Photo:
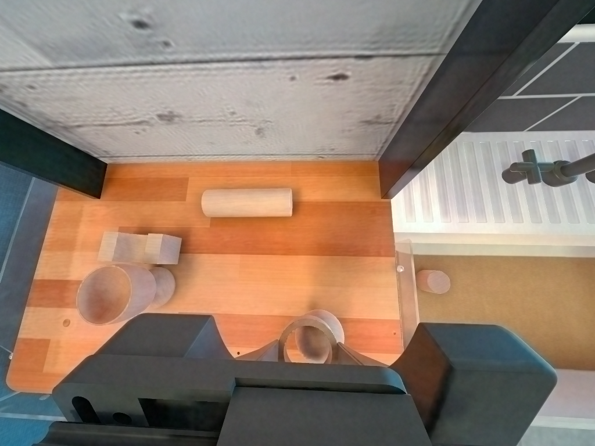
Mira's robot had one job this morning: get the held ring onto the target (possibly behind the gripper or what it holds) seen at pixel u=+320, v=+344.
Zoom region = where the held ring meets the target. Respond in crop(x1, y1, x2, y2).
crop(260, 310, 370, 420)
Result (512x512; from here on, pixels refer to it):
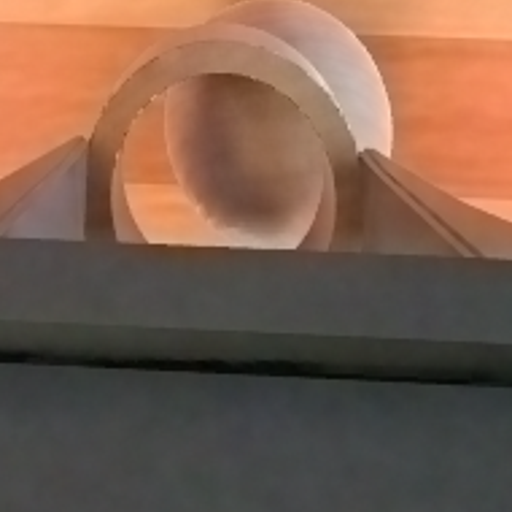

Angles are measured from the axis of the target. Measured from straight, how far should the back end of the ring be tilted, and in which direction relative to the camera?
4°, away from the camera

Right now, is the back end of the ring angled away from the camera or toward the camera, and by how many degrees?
Toward the camera, 4 degrees

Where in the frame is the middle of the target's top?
[282, 160]

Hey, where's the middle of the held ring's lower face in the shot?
[222, 163]

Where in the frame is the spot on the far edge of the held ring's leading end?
[231, 315]

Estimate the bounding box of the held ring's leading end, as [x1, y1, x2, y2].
[94, 23, 352, 315]

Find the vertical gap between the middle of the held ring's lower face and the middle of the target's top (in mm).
3.1 mm

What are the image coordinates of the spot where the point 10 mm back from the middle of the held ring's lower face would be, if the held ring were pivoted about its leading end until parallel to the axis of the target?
[221, 189]

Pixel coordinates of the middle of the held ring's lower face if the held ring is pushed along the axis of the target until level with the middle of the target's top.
[222, 156]
